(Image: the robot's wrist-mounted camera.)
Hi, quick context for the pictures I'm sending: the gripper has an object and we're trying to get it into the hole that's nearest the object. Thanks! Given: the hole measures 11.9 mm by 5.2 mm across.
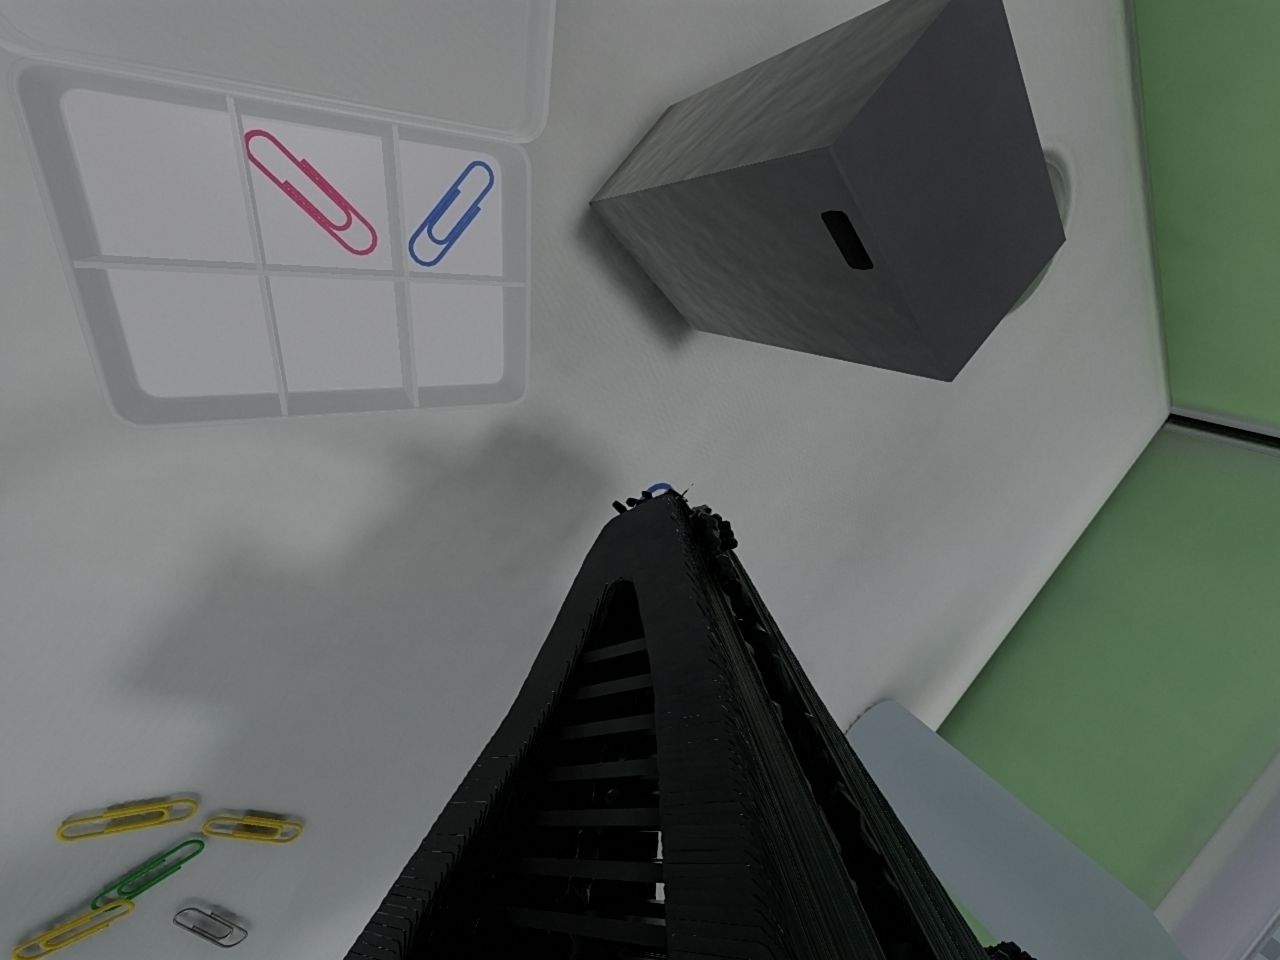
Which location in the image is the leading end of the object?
(670,484)

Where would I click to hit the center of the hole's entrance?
(847,241)

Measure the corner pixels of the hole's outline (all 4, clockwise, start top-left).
(817,211), (843,209), (876,270), (850,269)

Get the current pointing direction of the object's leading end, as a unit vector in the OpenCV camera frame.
[0.57, -0.82, -0.05]

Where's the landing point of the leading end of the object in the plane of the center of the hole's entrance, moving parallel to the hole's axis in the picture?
(837,280)

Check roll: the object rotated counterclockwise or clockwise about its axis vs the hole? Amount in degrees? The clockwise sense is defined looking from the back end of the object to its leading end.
10° clockwise

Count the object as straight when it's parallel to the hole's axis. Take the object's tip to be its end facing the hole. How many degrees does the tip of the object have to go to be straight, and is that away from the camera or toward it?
4°, away from the camera

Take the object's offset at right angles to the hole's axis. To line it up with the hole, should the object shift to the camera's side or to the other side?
the camera's side

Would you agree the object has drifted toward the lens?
No
